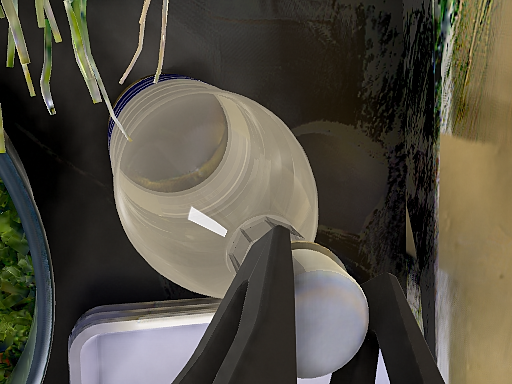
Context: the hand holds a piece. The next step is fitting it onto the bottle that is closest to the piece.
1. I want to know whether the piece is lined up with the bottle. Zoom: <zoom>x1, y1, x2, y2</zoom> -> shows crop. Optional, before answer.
<zoom>150, 144, 390, 384</zoom>
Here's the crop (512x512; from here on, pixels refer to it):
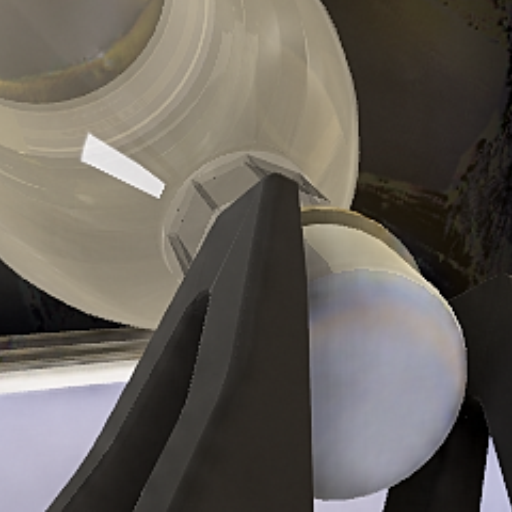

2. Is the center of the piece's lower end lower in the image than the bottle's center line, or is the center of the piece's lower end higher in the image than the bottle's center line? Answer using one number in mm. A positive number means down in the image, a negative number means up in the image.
-2

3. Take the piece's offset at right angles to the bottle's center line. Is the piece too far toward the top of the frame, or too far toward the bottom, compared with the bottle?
Too far toward the top

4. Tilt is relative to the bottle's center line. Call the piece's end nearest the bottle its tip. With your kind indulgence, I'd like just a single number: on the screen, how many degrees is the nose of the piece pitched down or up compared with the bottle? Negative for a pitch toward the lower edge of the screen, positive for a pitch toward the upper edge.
-3°

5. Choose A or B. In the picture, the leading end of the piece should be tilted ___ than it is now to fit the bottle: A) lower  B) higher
B

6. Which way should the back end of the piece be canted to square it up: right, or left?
It should be canted right.

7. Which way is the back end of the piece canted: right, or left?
It's canted left.

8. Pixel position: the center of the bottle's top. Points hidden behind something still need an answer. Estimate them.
[270, 262]

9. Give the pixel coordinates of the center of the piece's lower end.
[306, 327]

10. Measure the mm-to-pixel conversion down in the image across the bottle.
6.1

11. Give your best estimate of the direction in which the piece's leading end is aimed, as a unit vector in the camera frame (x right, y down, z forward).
[-0.22, -0.21, 0.95]

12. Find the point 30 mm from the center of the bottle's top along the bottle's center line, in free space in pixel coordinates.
[341, 350]

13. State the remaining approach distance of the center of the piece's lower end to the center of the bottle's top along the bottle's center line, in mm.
27 mm

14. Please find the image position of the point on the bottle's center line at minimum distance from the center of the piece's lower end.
[332, 338]

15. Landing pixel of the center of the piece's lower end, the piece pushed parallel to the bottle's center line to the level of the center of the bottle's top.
[248, 251]
